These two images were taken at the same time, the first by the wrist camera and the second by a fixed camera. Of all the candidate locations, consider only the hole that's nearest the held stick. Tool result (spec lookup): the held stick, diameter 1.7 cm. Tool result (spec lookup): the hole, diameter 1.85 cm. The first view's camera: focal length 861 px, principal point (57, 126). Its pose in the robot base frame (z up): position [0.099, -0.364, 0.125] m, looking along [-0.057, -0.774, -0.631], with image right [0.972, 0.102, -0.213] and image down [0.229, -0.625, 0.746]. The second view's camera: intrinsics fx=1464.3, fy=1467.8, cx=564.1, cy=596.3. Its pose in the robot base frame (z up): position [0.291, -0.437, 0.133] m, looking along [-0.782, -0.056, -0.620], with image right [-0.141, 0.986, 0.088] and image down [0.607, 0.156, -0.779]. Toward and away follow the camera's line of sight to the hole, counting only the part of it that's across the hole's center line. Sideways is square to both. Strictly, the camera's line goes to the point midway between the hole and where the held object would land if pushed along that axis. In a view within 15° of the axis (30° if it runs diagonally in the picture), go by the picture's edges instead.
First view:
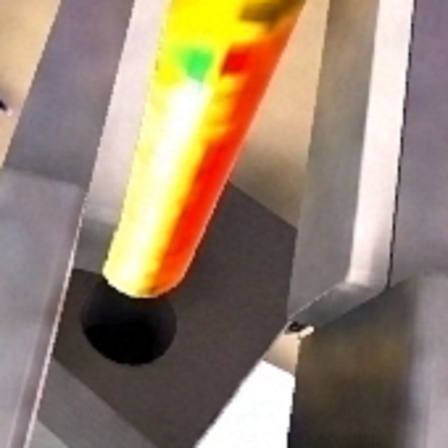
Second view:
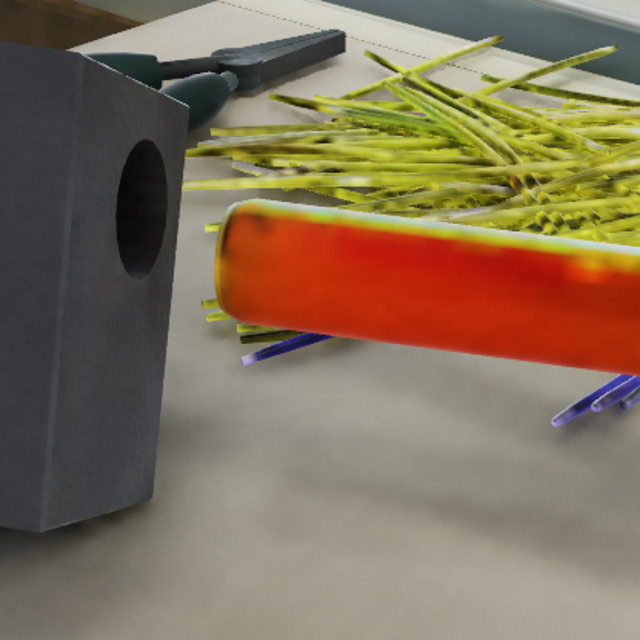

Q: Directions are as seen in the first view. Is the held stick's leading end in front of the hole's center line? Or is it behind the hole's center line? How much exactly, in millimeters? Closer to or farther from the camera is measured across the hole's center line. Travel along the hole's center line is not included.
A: Behind, 6 mm

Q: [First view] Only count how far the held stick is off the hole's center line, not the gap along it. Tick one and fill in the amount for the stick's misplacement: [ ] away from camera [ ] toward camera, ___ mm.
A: Away from camera, 6 mm

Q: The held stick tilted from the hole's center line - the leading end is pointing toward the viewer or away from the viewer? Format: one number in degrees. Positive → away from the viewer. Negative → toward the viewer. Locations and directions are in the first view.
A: 1

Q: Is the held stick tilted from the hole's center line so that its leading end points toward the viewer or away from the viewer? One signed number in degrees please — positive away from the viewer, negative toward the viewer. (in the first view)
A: 1
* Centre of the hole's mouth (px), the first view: (128, 318)
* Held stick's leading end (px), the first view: (139, 260)
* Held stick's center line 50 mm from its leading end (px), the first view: (200, 83)
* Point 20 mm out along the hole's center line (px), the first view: (147, 266)
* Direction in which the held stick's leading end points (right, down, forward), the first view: [-0.10, 0.61, 0.78]
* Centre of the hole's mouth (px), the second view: (142, 210)
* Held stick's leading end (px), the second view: (232, 259)
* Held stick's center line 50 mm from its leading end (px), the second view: (588, 305)
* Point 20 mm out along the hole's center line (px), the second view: (286, 231)
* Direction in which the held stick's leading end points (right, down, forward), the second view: [-0.99, -0.14, 0.07]
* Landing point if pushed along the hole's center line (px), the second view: (149, 247)
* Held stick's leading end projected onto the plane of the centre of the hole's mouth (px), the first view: (128, 291)

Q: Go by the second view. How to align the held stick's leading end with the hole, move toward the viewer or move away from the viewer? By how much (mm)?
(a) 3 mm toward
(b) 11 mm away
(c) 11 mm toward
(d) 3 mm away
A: a

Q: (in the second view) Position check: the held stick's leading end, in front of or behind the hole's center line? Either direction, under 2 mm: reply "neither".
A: Behind
